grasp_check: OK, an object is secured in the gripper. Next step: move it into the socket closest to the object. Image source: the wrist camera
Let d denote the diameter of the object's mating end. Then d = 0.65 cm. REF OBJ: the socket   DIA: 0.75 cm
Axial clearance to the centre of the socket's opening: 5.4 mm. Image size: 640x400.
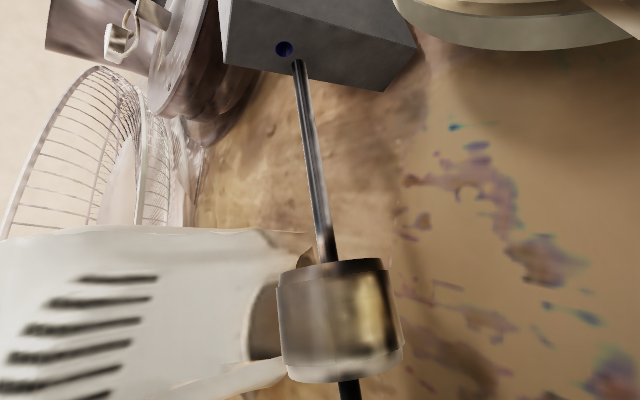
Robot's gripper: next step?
Swing the object's rear end 3° right, pivoting on its leading end. Move the object 4.8 mm left and 4.2 mm closer to the camera. Then guide it straight in.
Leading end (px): [298, 63]
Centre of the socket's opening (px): [284, 49]
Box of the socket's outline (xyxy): [275, 41, 292, 56]
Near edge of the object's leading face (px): [297, 57]
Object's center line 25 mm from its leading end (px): [305, 108]
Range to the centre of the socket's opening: 14.0 cm
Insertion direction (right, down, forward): [-0.20, -0.92, 0.35]
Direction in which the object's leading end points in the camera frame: [-0.15, -0.93, 0.33]
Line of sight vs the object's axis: 44°
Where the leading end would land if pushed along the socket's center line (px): [296, 54]
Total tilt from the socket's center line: 3°
